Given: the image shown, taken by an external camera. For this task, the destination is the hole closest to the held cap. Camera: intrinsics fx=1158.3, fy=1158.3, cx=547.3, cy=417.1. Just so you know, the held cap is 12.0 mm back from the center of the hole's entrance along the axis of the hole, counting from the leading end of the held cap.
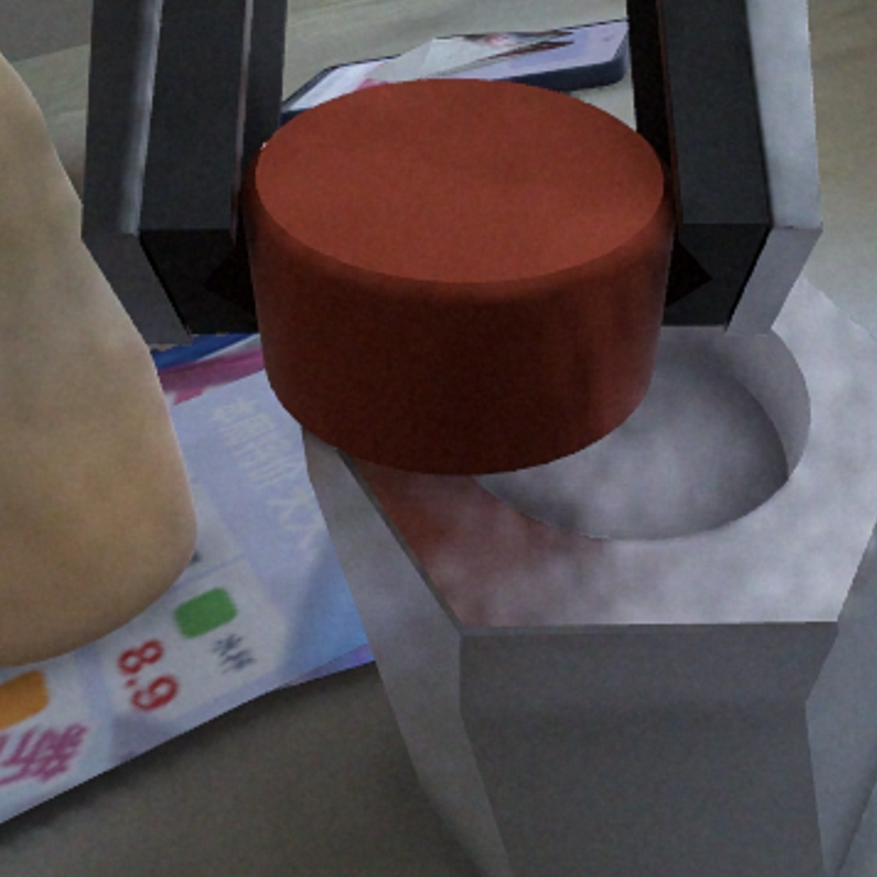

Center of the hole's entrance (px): [621, 386]
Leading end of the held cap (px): [462, 340]
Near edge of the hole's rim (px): [618, 540]
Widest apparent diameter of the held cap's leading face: 392 px
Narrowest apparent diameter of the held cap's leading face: 239 px
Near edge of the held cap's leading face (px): [438, 475]
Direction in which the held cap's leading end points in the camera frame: [-0.05, 0.75, 0.66]
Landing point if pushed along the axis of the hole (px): [461, 418]
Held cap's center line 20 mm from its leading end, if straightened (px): [462, 181]

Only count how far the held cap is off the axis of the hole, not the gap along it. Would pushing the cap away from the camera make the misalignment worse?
No

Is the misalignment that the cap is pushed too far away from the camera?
No

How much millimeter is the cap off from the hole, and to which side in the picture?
17.7 mm to the left

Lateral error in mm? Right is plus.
-17.7 mm

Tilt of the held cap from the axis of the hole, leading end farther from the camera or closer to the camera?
Closer

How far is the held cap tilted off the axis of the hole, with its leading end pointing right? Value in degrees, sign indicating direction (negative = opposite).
1
